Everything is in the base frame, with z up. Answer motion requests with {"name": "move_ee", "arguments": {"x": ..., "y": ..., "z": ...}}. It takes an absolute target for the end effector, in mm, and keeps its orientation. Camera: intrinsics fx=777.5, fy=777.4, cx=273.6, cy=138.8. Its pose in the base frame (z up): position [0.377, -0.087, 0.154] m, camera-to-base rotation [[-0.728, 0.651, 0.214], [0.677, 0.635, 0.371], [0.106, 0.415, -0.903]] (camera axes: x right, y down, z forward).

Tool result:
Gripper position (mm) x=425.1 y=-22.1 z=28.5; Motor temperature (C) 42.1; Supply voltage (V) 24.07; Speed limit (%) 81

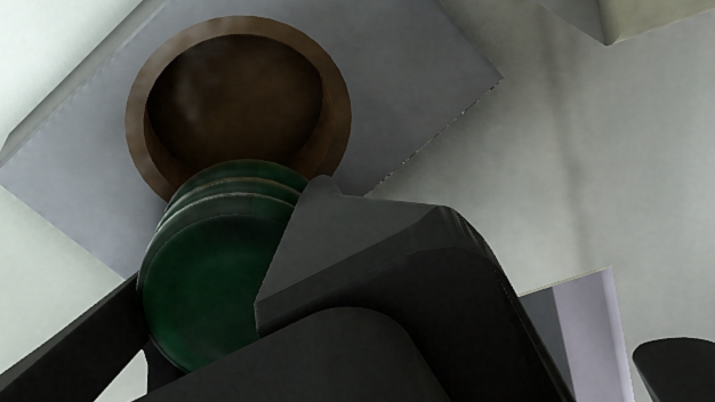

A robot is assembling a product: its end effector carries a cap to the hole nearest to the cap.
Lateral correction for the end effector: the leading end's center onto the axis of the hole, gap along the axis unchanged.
{"name": "move_ee", "arguments": {"x": 411.6, "y": -38.3, "z": 28.5}}
